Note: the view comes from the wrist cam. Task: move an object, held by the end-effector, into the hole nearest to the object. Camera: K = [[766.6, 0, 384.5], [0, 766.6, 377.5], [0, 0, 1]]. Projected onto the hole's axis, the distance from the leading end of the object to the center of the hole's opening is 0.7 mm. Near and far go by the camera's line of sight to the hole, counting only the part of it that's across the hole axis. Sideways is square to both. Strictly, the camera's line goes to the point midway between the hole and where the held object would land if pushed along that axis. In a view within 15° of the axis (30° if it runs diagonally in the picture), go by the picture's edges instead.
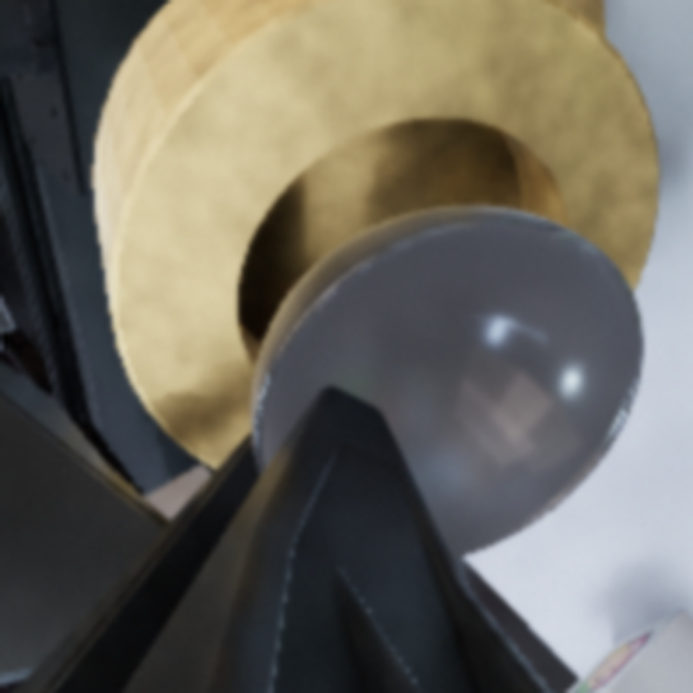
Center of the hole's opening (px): (413, 289)
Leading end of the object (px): (394, 317)
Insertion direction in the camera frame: [-0.34, -0.58, 0.74]
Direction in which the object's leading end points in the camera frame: [-0.31, -0.53, 0.79]
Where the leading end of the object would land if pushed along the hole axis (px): (393, 315)
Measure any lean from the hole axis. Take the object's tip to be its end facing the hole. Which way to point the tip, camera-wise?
Toward the camera.
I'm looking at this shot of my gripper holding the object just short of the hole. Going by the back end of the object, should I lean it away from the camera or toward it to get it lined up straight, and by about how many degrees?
Away from the camera, 5°
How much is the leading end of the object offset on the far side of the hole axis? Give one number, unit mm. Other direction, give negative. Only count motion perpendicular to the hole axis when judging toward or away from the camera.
2
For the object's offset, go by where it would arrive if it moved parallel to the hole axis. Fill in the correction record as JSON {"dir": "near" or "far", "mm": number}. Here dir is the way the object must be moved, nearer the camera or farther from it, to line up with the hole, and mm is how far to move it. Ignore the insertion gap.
{"dir": "near", "mm": 2}
